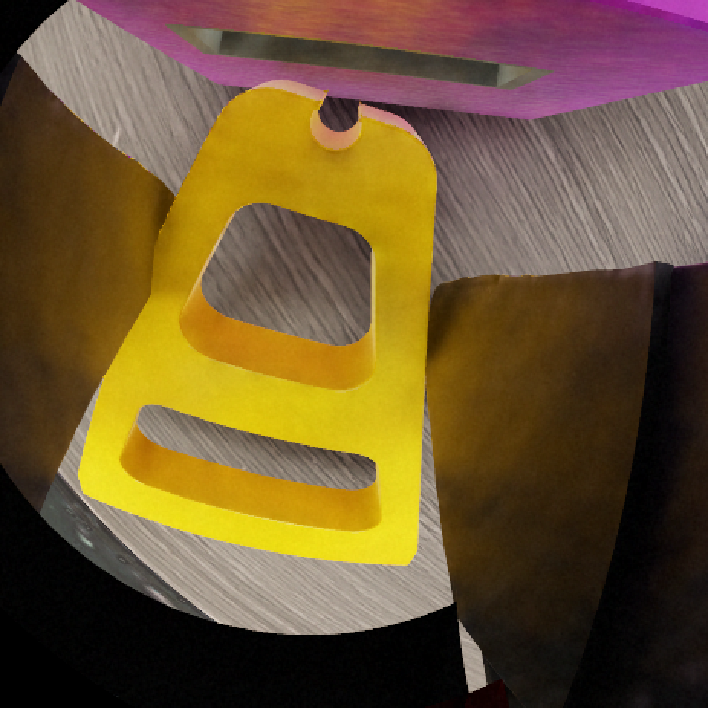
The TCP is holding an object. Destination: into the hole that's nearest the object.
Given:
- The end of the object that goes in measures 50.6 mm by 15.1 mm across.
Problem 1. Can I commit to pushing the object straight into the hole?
No. Swing the object's rear end 11° right and 14° towards the camera, pivoting on its leading end. Twist it 3° counterclockwise, as seen from its rear end. Shift the object 1.5 mm right. Then push it straight in.
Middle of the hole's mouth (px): [357, 58]
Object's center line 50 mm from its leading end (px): [277, 343]
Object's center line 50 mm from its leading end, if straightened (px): [325, 386]
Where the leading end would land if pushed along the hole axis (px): [348, 57]
